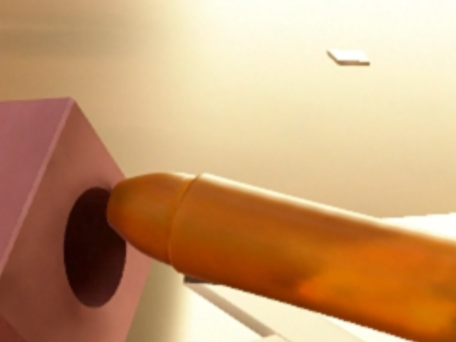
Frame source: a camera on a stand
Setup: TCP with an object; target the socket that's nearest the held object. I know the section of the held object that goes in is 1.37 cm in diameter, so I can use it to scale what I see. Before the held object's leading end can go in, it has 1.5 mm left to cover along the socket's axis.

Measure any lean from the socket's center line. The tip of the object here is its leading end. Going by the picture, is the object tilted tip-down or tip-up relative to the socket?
tip-up

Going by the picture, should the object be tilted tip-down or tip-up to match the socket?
tip-down

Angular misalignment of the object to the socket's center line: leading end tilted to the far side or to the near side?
near side

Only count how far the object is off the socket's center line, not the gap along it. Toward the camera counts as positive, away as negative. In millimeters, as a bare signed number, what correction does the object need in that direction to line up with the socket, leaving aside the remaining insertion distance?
2.8
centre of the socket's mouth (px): (96,247)
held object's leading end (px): (117,202)
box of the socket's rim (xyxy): [63, 187, 126, 307]
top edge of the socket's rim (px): (97,186)
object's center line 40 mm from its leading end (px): (408,282)
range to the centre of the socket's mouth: 14.7 cm
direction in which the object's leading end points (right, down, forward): [-0.85, -0.23, 0.47]
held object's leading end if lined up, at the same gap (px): (106,247)
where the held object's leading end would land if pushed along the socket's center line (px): (107,202)
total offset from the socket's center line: 6.8 mm
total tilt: 14°
